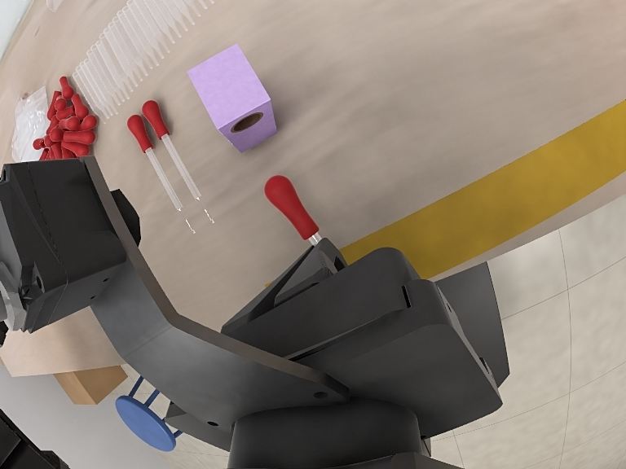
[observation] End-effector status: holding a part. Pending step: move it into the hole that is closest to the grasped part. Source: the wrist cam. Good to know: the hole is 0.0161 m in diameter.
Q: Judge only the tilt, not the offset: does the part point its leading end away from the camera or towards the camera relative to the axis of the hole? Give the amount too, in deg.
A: 0°
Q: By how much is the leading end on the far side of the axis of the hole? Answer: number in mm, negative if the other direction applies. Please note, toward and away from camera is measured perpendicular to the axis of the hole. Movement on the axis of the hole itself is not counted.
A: 4.6
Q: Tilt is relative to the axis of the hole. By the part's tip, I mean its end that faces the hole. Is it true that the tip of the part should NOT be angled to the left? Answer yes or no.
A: yes
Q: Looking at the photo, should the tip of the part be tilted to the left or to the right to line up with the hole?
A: To the right.
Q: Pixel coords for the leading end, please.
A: [270, 178]
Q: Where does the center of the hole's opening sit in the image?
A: [247, 122]
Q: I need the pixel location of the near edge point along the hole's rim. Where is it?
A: [244, 118]
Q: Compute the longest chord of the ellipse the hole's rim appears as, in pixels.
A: 31 px
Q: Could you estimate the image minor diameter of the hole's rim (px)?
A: 9 px
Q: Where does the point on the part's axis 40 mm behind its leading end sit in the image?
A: [314, 238]
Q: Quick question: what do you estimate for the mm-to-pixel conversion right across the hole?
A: 1.9
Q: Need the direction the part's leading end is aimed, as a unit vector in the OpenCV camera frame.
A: [-0.59, -0.80, -0.12]
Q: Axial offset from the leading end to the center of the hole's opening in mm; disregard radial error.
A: 31.7 mm
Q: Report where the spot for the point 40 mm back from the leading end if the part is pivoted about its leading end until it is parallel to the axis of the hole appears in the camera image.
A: [307, 243]
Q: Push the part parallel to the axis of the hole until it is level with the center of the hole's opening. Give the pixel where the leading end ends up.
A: [242, 128]
